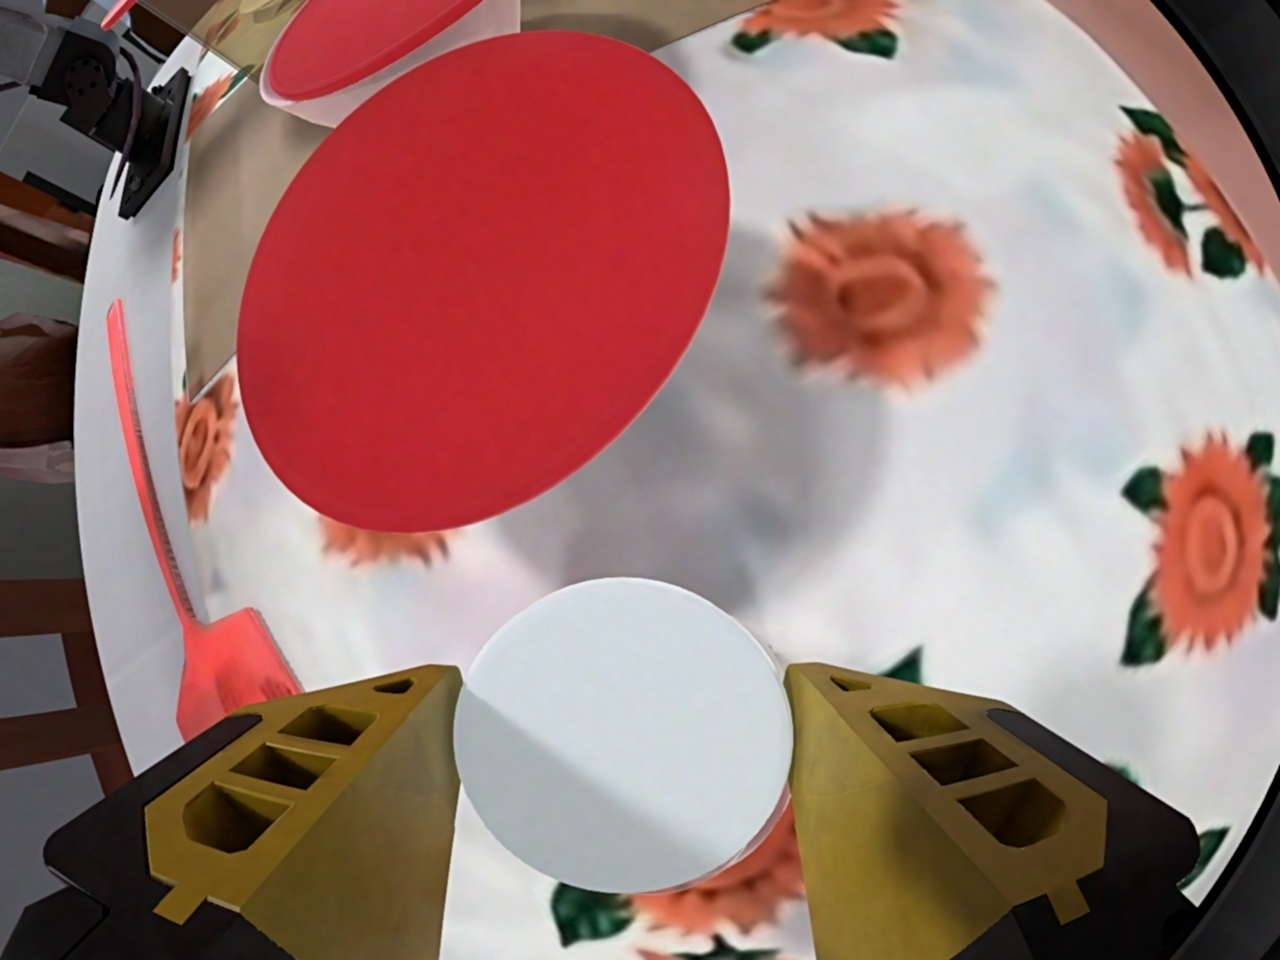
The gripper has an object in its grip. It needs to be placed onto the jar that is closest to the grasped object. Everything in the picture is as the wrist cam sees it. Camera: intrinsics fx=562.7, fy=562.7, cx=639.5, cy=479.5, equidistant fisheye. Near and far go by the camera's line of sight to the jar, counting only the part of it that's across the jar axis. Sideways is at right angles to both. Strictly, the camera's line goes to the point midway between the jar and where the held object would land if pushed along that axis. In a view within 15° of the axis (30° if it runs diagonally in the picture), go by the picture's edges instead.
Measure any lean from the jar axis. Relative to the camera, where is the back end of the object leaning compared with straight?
Toward the camera
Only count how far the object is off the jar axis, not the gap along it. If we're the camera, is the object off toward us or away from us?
toward us
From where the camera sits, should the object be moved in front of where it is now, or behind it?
behind
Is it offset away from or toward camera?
Toward
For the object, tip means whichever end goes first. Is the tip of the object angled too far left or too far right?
Too far left
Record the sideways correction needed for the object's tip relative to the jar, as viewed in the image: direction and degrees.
Right, 12°
